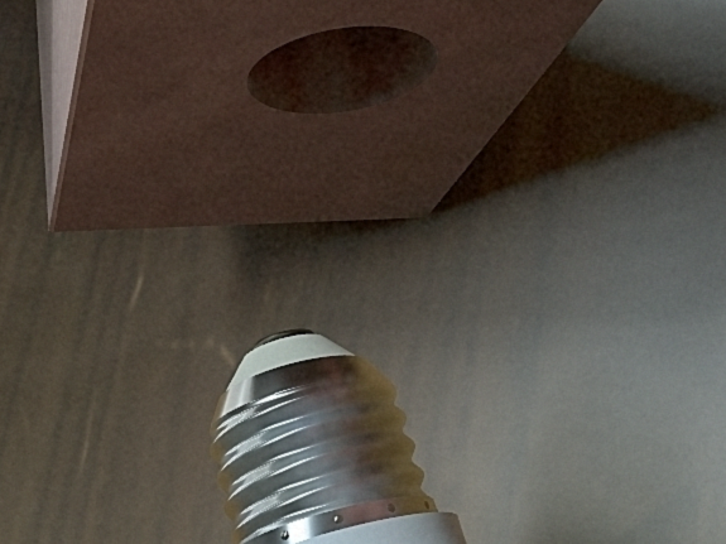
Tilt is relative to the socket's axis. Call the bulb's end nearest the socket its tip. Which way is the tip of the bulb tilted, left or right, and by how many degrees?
Left, 8 degrees

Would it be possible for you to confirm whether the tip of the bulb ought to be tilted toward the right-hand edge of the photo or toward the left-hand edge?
It ought to be tilted toward the right-hand edge.

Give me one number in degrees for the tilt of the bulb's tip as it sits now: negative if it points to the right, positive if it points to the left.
+8°

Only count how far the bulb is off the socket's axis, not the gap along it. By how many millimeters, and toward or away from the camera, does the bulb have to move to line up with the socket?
6.8 mm toward the camera.

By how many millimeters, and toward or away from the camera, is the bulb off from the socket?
6.8 mm away from the camera.

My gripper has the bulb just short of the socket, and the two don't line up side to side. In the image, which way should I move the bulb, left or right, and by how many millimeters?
Right, 13.4 mm
